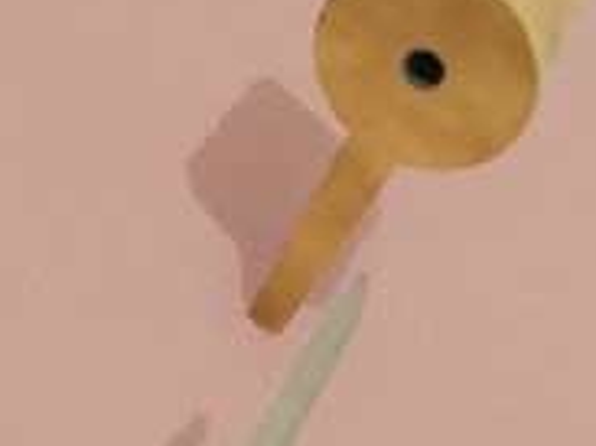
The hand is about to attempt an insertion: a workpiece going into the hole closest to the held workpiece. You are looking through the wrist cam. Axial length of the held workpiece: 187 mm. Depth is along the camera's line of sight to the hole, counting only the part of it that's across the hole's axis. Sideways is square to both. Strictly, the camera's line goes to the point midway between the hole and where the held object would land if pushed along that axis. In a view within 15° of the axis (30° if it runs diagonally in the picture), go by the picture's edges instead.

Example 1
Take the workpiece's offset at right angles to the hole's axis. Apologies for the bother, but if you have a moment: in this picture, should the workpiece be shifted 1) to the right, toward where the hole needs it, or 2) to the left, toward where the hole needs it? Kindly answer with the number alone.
2

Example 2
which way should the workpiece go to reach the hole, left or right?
left

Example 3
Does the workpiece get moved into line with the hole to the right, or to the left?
left

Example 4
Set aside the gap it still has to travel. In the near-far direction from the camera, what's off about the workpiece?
It's too far from the camera.
